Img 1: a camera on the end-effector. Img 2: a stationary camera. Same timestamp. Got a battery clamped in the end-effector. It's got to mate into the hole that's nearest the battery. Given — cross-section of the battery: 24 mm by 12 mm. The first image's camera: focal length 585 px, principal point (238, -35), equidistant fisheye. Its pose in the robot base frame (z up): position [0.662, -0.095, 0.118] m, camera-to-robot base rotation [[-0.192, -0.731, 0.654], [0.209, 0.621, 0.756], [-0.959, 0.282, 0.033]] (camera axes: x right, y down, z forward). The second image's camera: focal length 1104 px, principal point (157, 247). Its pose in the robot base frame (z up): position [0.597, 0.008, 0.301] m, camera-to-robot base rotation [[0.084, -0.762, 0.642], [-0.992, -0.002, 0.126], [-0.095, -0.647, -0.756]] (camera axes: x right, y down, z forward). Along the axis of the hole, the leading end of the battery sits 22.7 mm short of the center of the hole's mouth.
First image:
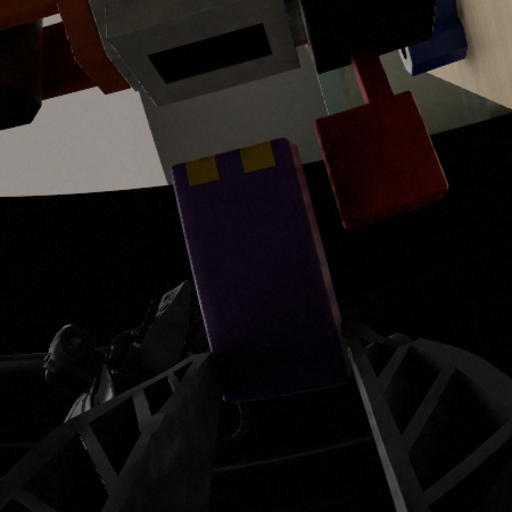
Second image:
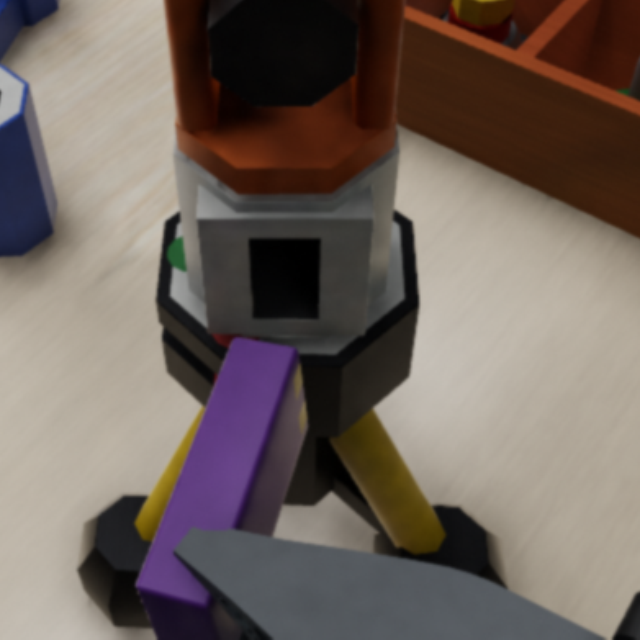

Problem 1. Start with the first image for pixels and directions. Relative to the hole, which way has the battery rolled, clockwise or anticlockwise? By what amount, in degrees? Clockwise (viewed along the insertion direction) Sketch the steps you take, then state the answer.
Across its leading end, its midline runs from (178, 167) to (292, 138)
Matched to the hole, that would run from (176, 166) to (292, 138)
So it's rolled about 5° anticlockwise
=> Anticlockwise, 5 degrees
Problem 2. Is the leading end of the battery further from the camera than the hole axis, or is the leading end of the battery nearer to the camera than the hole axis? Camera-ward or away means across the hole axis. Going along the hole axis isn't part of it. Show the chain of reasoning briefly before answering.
The first image: leading end at (233, 153), hole at (211, 55)
The second image: leading end at (272, 380), hole at (285, 280)
Let g be the gap along the axis, d the offset away from the first image's camera, and s the offset to the right in the first image
s ≈ 0.4 mm
In the first image it looks 20.1 mm out along the axis: 0.84 g + 0.54 d = 20.1
In the second image it looks -2.0 mm across the axis (right is positive): -0.99 d - 0.13 s = -2.0
Solving: g = 22.7 mm, d = 2.0 mm
=> Further
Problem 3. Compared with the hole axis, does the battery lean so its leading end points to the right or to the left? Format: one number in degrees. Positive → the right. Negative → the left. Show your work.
Leading end at (233, 153)
30 mm back along its center line: (268, 298)
If it were straight, that would be at (265, 299)
The difference has a component of 2.9 px to the right
At about 5.43 px/mm, that's 2.9 / 5.43 = 0.5 mm
Its back end leans asin(0.5 / 30) = 1° that way, so its leading end points to the left
=> -1
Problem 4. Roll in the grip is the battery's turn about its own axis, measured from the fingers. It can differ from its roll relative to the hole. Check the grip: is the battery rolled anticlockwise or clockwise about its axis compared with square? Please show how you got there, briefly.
Across its leading end, its midline runs from (178, 167) to (292, 138)
Square in the fingers, that would run from (176, 166) to (292, 138)
So it's rolled about 5° anticlockwise
=> Anticlockwise
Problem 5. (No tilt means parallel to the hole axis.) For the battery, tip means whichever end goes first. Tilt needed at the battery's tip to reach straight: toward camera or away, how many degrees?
Away, 15°
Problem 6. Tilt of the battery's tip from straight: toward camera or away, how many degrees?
Toward, 15°
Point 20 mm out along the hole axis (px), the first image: (228, 137)
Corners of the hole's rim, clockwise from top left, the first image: (146, 55), (262, 22), (273, 54), (165, 84)
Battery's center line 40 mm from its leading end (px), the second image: (201, 580)
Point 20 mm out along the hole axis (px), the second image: (284, 367)
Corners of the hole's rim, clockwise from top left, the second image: (247, 237), (321, 237), (319, 320), (252, 319)
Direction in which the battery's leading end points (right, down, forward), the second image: [0.35, -0.72, 0.60]
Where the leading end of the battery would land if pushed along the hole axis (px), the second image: (274, 281)
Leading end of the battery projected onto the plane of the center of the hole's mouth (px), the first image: (214, 59)
